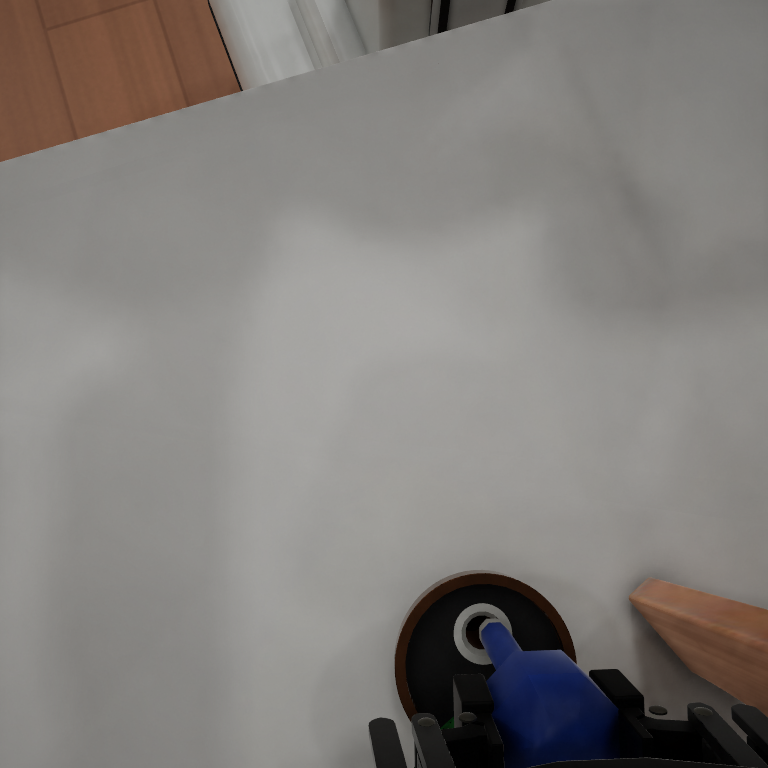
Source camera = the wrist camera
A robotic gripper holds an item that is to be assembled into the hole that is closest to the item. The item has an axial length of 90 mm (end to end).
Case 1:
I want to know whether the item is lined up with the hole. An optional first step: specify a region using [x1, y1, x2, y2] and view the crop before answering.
[430, 570, 550, 690]
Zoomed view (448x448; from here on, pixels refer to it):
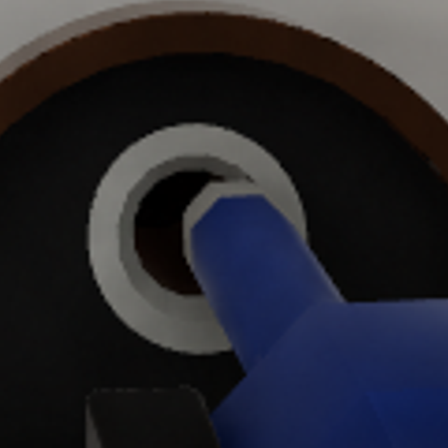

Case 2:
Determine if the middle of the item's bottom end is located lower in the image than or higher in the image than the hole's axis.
higher

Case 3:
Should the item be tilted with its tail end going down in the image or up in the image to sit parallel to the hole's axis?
up

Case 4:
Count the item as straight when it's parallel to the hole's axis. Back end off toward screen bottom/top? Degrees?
Toward screen bottom, 7°
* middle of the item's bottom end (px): (228, 223)
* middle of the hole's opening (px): (197, 238)
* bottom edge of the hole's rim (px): (199, 317)
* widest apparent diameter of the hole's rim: 157 px
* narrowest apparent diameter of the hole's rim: 147 px
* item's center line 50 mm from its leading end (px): (353, 431)
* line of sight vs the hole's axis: 14°
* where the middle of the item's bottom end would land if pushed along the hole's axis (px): (226, 220)
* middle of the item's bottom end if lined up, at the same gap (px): (199, 241)
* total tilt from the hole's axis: 7°
